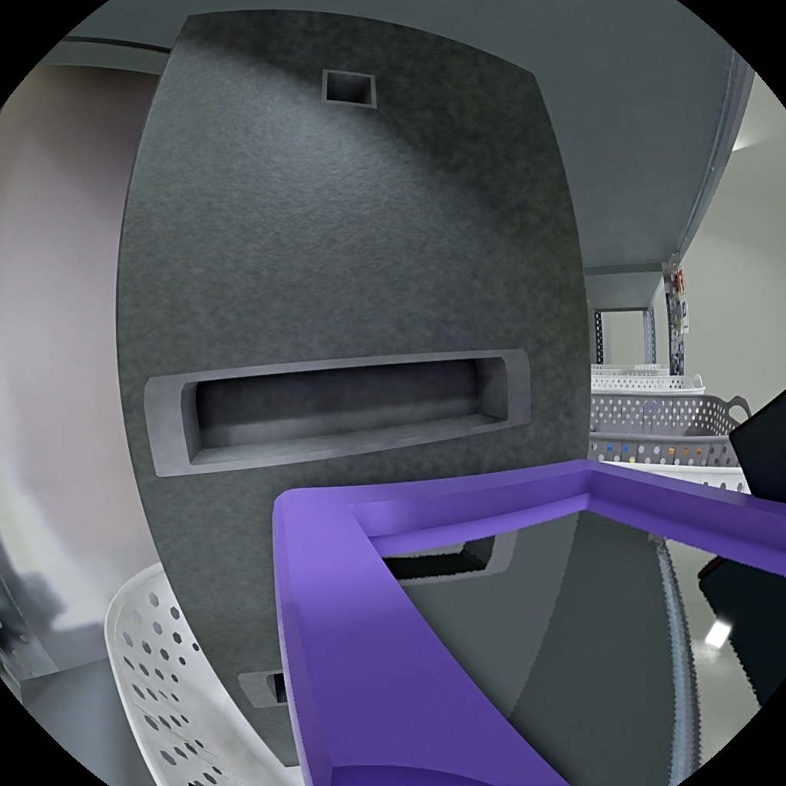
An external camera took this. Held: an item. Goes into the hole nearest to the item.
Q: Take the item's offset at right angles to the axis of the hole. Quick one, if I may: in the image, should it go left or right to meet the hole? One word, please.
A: left

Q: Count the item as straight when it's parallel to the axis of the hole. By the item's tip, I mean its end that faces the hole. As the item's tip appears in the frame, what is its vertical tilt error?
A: Tip tilted down

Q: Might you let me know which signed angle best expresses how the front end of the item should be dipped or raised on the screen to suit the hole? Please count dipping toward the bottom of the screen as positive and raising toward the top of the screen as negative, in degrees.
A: -2.9°

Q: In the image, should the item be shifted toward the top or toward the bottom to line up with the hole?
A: Toward the top

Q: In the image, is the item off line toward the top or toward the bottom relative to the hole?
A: Toward the bottom

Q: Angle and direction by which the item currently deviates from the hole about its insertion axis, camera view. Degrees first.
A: 6.7° clockwise
